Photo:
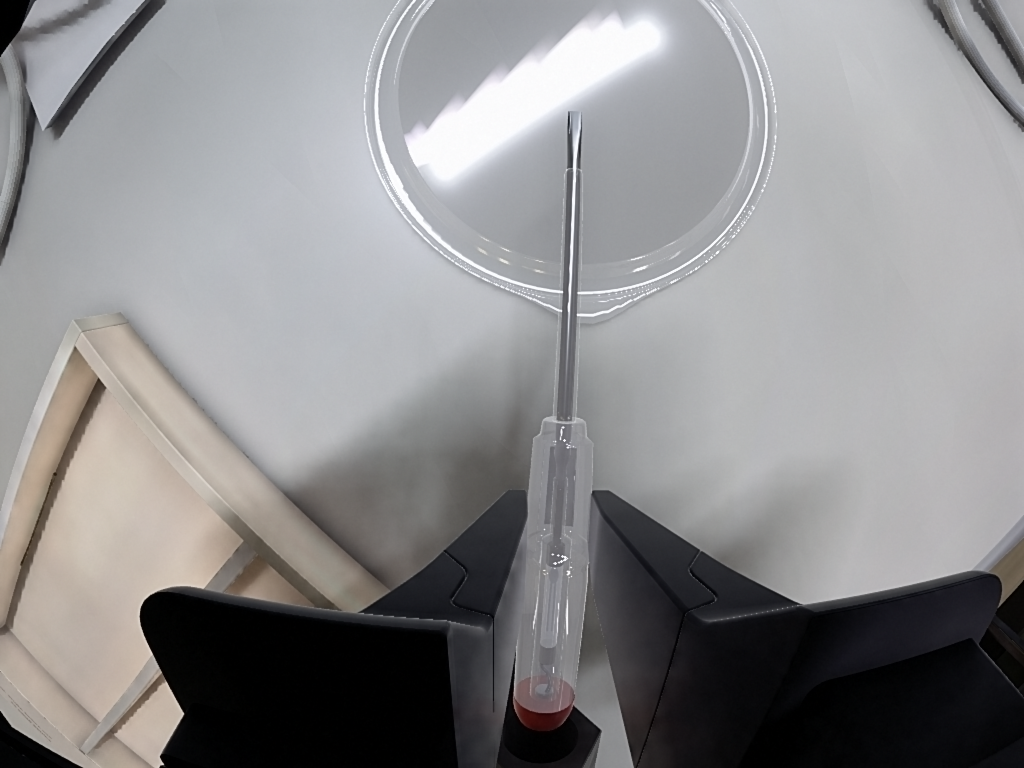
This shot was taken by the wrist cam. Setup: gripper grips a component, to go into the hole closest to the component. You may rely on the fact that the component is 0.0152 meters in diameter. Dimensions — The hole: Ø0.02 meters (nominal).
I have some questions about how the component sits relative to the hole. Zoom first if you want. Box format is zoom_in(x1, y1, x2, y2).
zoom_in(390, 508, 650, 768)
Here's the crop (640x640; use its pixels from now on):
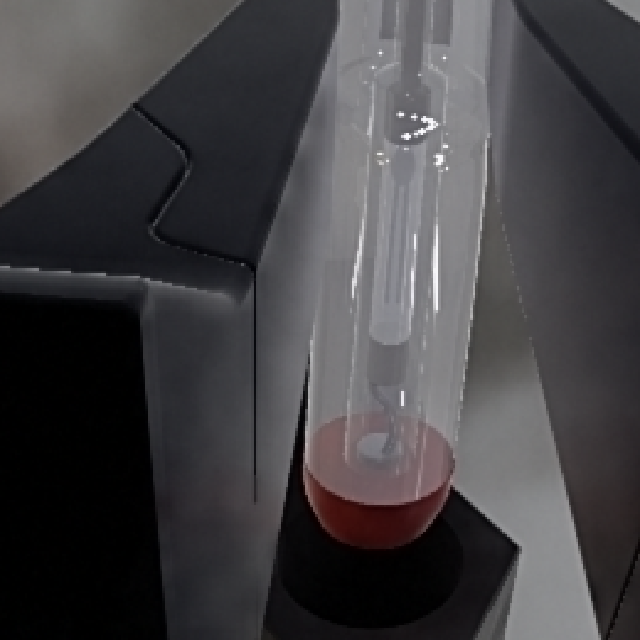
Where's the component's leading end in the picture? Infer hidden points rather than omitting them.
[373, 515]
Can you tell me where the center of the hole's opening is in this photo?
[369, 557]
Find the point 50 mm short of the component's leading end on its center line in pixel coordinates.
[408, 98]
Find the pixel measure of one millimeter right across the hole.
9.4
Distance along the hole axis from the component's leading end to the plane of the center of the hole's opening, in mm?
7 mm
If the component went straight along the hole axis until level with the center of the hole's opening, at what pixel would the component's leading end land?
[370, 554]
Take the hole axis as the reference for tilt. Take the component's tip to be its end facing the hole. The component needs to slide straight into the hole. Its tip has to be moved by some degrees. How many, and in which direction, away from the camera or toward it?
5 degrees, away from the camera.
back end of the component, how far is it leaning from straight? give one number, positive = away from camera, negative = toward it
+5°
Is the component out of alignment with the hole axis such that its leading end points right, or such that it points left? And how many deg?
Left, 1°
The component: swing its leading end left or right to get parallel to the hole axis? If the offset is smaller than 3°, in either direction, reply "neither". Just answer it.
neither
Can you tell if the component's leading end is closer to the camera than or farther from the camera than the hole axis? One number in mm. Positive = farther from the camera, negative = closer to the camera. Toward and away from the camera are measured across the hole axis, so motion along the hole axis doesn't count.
0
